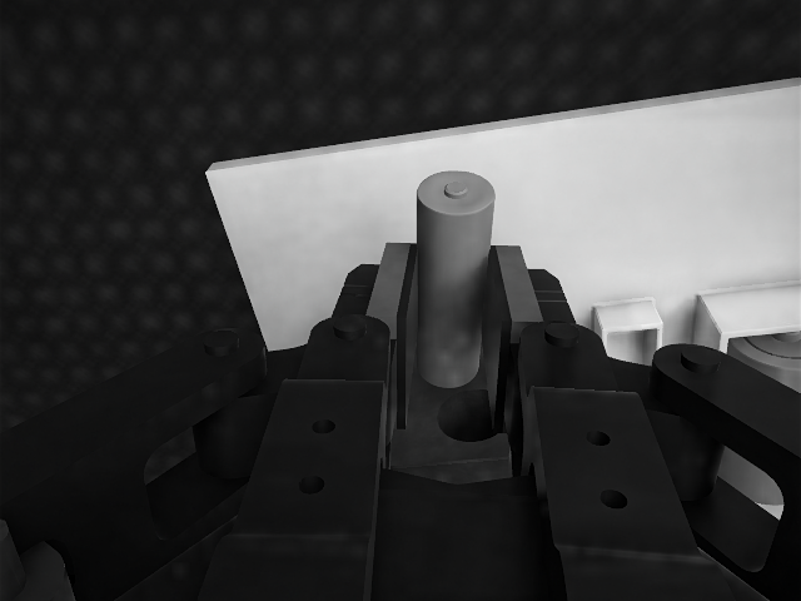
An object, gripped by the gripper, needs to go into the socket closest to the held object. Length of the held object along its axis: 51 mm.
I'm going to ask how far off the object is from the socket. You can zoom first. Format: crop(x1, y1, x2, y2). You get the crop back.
crop(250, 20, 680, 450)
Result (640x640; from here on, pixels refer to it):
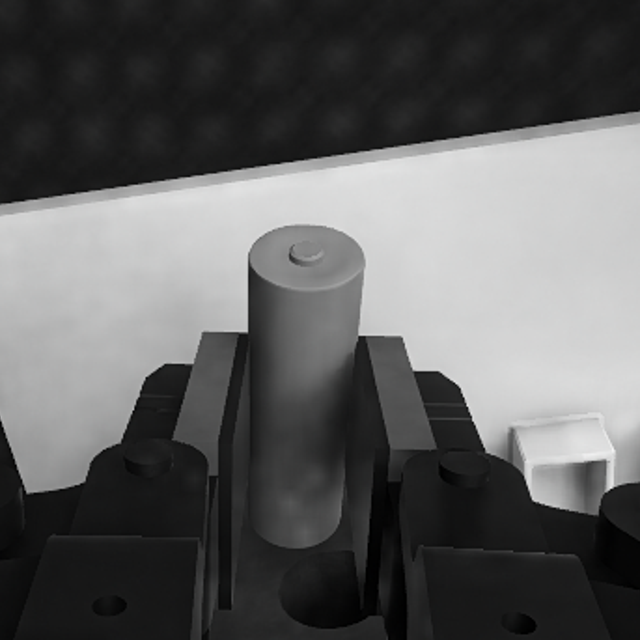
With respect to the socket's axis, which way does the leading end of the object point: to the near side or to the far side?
Far side
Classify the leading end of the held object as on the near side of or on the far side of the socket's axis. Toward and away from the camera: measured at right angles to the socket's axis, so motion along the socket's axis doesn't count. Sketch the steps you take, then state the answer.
Leading end at (294, 514), socket at (332, 587)
Gap along the axis ≈ 10.1 mm
Pushed straight in, it lands at (302, 561)
Its miss has a component of 30.9 px to the far side
Scale that way ≈ 4.18 px/mm
Offset = 30.9 / 4.18 = 7.4 mm
So: Far side
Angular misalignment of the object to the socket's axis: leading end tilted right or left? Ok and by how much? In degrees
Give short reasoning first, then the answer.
Leading end at (294, 514)
50 mm back along its center line: (306, 254)
If it were straight, that would be at (243, 230)
The difference has a component of 57.4 px right
At about 7.64 px/mm, that's 57.4 / 7.64 = 7.5 mm
Its tail end leans asin(7.5 / 50) = 9° that way, so its leading end points left
So: Left, 9 degrees
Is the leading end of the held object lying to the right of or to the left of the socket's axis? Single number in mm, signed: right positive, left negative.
-4.2
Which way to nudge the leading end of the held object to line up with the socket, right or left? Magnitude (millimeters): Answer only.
Right, 4.2 mm
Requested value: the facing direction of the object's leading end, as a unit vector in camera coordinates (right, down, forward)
[0.02, 0.73, 0.68]
